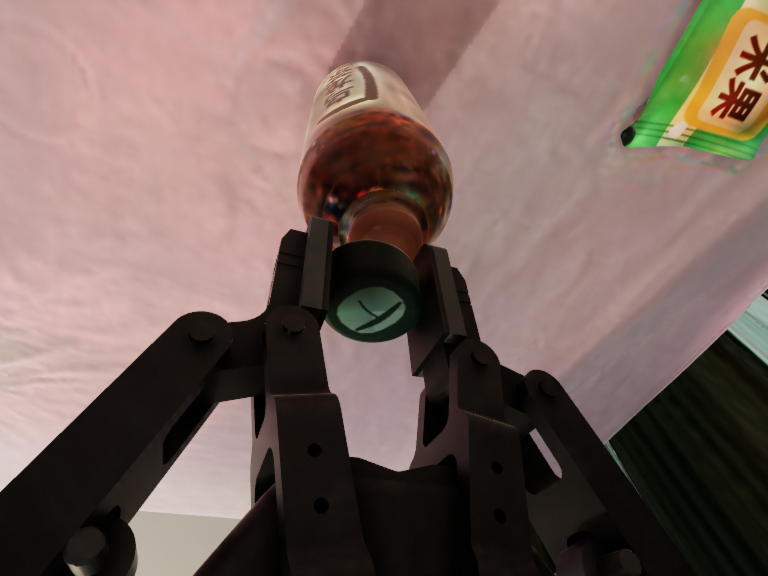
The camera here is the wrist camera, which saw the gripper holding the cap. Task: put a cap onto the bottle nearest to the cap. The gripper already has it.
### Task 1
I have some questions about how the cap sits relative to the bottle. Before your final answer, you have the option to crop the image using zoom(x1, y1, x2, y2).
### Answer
zoom(260, 200, 450, 390)
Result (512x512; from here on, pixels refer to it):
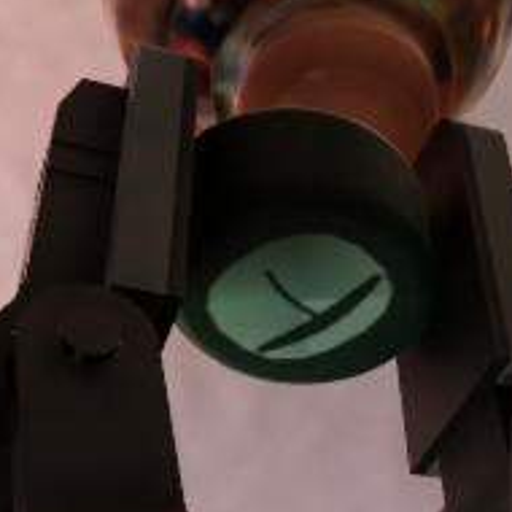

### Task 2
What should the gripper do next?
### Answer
Swing the cap's tail end 3.4° right and 7.4° towards the camera, pivoting on its leading end. Move the cap 7.3 mm right. Then slide it straight on.
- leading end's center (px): (293, 203)
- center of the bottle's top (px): (343, 142)
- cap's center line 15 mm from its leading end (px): (298, 295)
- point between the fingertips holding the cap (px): (299, 179)
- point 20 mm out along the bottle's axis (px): (363, 233)
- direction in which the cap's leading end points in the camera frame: [-0.06, -0.68, 0.73]
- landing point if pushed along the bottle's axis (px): (285, 149)
